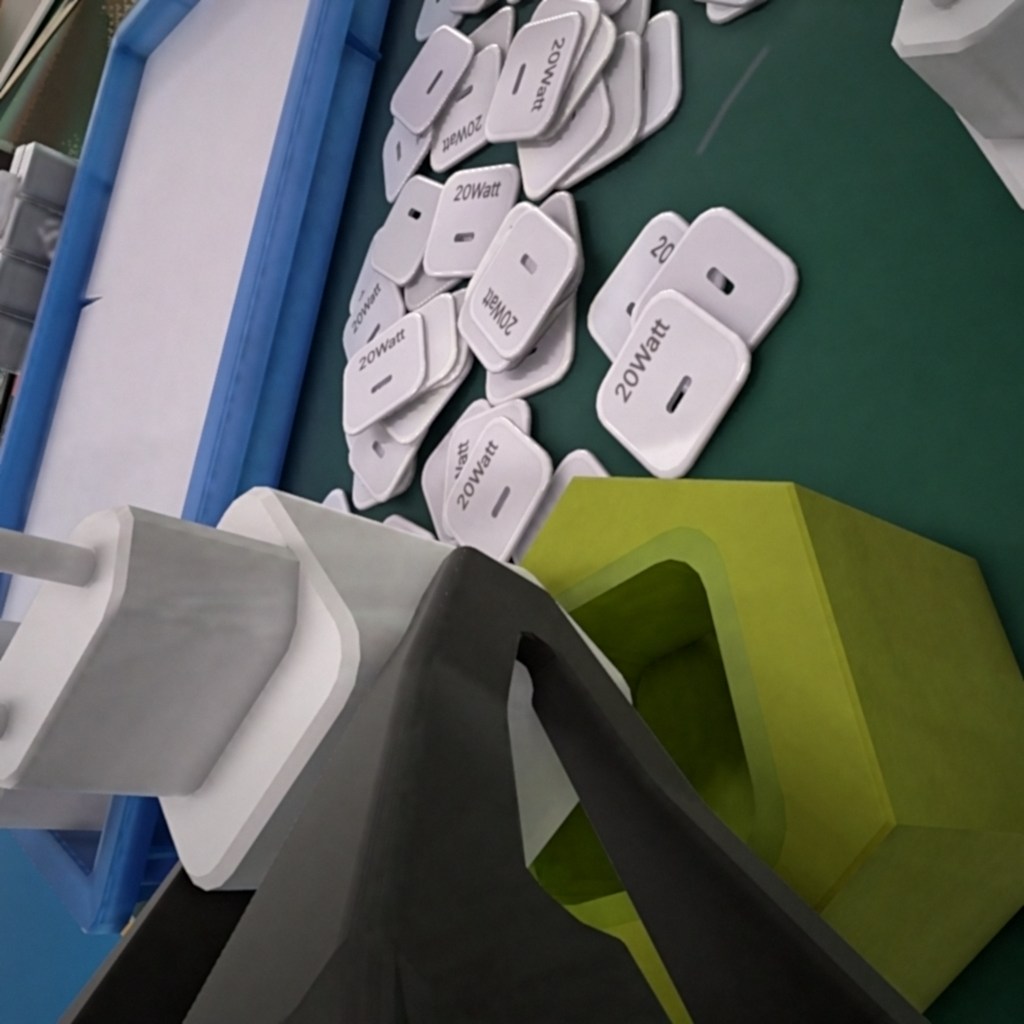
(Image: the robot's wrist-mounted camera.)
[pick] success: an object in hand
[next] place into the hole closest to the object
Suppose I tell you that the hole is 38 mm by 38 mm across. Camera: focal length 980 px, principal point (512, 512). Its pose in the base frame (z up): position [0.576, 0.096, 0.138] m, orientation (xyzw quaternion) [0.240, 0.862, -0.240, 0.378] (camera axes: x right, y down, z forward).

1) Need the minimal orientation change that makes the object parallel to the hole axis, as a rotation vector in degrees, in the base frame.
[4, 7, 0]
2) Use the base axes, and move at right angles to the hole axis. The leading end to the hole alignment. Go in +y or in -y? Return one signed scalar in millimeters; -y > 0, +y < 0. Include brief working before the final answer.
Move down in the image ≈ -0.1 mm, along [0.55, 0.84, 0.00]
Move away from the camera ≈ -12.3 mm, along [0.84, -0.55, 0.00]
y: -0.1 × 0.84 + -12.3 × -0.55 = 6.7 mm
Answer: -6.7
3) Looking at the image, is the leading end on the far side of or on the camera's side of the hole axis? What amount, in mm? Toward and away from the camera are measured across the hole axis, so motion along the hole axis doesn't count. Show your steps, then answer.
Leading end at (509, 718), hole at (615, 732)
Gap along the axis ≈ 7.8 mm
Pushed straight in, it lands at (552, 724)
Its miss has a component of 63.4 px away from the camera
Scale that way ≈ 5.14 px/mm
Offset = 63.4 / 5.14 = 12.3 mm
Answer: Far side, 12.3 mm
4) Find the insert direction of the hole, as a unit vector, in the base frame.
[0.00, 0.00, -1.00]
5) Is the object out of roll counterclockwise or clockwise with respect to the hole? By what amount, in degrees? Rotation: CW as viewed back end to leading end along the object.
Counterclockwise, 31°
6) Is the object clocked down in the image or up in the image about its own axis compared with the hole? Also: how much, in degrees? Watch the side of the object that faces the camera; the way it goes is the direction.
Up, 31°
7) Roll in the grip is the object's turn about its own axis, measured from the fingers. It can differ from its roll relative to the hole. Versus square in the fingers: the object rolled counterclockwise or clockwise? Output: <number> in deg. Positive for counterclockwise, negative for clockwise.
+14
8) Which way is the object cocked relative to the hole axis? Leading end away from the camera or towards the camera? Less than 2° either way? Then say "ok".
Away
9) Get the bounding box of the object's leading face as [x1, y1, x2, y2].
[394, 551, 653, 904]
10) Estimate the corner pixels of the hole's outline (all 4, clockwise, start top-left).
(506, 647), (694, 541), (768, 851), (539, 915)
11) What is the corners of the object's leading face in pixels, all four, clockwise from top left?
(514, 551), (653, 708), (503, 904), (394, 726)
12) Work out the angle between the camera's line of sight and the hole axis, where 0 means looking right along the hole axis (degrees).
45°
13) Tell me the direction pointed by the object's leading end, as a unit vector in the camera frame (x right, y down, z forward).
[0.67, 0.25, 0.70]
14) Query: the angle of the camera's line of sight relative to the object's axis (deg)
43°
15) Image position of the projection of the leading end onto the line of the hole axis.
(571, 726)
